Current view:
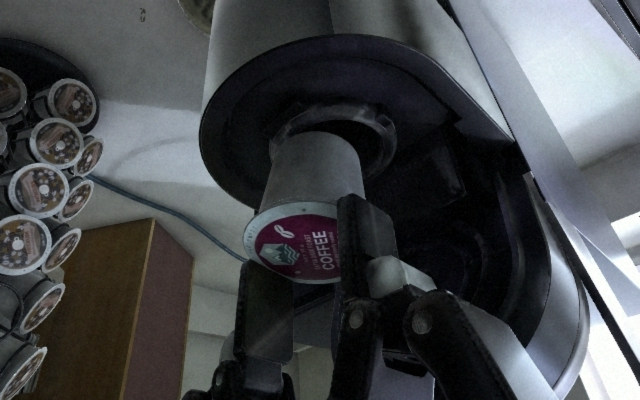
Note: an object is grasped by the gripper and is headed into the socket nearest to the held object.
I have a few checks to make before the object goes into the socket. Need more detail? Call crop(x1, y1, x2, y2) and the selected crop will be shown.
crop(230, 60, 450, 280)
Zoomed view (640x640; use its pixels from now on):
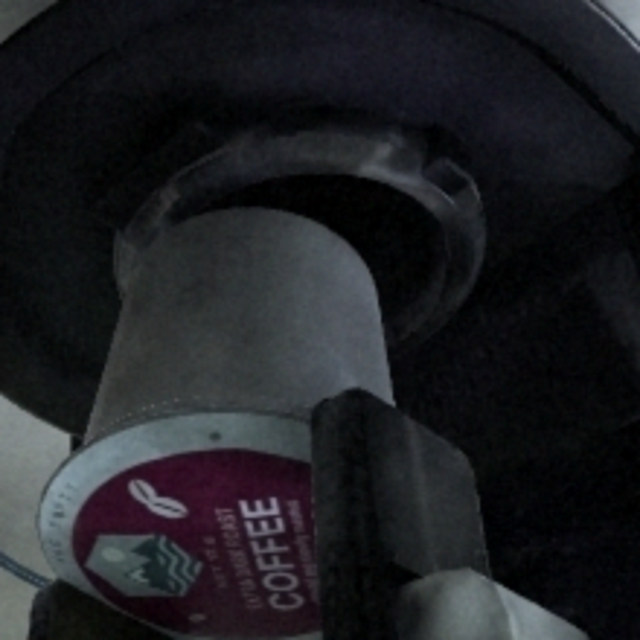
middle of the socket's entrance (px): (303, 284)
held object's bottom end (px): (252, 303)
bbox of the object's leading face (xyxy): [128, 204, 377, 389]
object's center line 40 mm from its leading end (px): (239, 516)
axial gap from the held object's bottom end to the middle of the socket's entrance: 0.53 cm
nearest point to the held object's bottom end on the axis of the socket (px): (307, 311)
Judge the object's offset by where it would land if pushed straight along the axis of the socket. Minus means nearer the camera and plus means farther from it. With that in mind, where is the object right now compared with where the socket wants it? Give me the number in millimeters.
-3.2 mm
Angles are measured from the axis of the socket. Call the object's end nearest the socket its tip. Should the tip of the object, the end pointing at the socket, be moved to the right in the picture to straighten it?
No
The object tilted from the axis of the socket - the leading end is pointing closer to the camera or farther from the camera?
farther
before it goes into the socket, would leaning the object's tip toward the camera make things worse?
no
